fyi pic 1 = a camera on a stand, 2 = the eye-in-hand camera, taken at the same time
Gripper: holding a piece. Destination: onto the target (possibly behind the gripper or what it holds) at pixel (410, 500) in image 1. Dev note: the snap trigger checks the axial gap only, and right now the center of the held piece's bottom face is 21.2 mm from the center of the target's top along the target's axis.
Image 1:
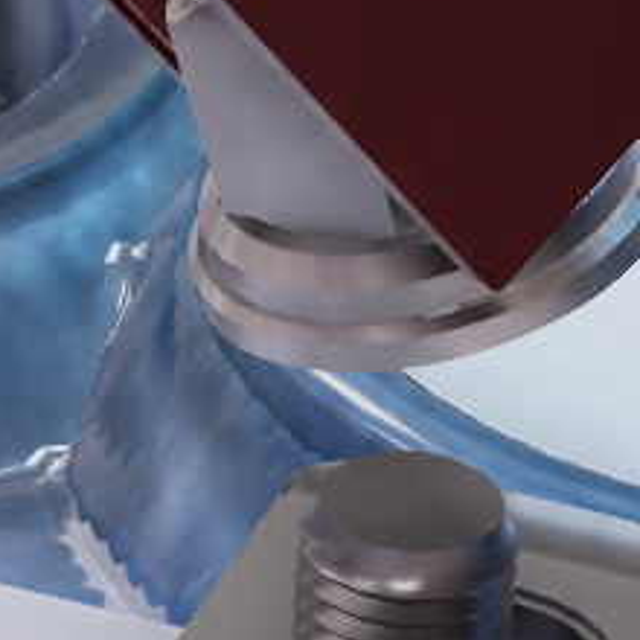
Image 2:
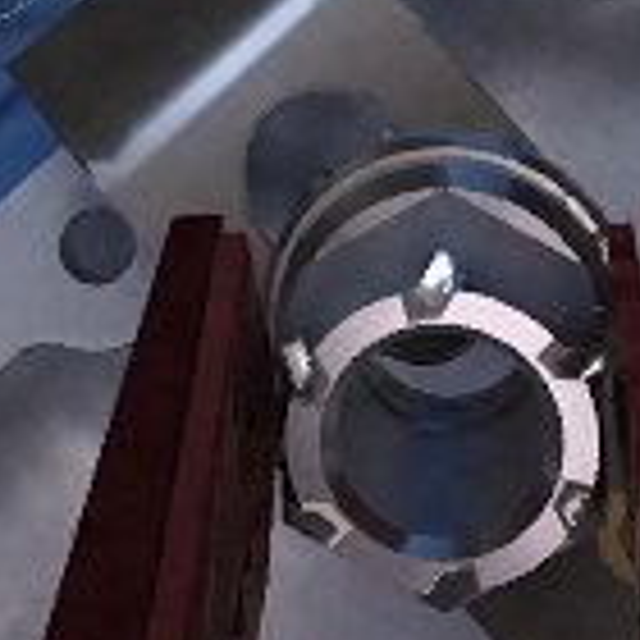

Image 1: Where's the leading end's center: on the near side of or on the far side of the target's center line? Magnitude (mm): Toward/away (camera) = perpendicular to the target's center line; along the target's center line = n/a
0.0 mm

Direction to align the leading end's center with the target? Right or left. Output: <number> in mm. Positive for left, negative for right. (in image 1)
0.2

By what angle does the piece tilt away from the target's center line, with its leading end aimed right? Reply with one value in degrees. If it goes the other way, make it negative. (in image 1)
17.1

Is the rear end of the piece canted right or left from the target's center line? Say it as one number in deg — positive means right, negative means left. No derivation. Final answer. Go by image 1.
-17.1

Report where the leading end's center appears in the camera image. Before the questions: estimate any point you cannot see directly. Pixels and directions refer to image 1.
(432, 230)

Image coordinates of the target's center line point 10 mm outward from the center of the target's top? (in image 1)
(419, 374)

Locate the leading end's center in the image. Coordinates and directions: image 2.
(448, 310)

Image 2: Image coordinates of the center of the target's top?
(426, 291)

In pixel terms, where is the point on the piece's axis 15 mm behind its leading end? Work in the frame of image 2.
(444, 383)

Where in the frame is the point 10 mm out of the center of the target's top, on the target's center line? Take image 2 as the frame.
(435, 300)

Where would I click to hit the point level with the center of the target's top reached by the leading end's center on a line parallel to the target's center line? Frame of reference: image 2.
(427, 290)

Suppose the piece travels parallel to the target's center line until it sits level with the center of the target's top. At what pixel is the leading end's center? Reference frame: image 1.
(413, 501)
